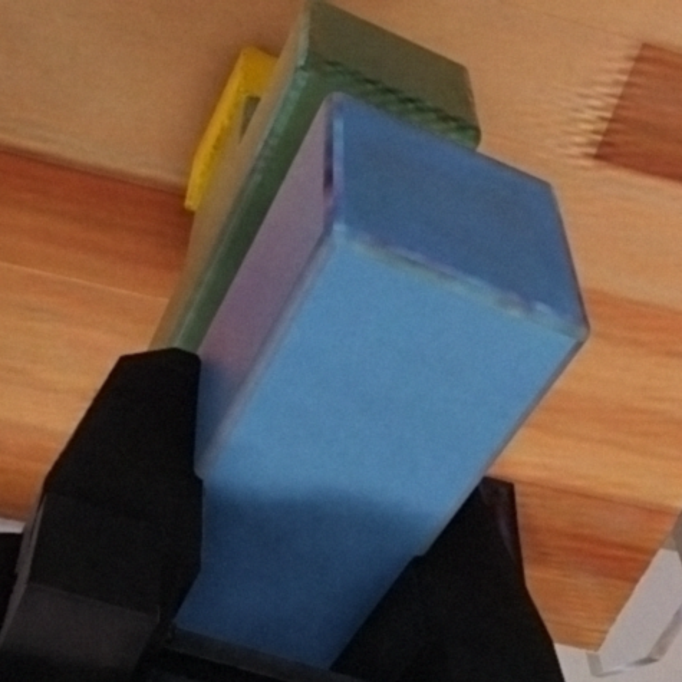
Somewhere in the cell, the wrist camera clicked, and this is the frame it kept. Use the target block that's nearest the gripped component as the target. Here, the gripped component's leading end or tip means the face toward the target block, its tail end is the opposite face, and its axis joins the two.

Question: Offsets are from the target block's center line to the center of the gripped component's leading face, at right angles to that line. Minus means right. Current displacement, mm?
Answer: -2.2 mm

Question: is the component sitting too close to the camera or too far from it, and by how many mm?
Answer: too close to the camera, 11.5 mm

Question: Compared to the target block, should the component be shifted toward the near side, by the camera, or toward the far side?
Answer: Toward the far side, 11.5 mm.

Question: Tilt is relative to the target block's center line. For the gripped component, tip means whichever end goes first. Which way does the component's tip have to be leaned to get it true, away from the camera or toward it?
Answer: Away
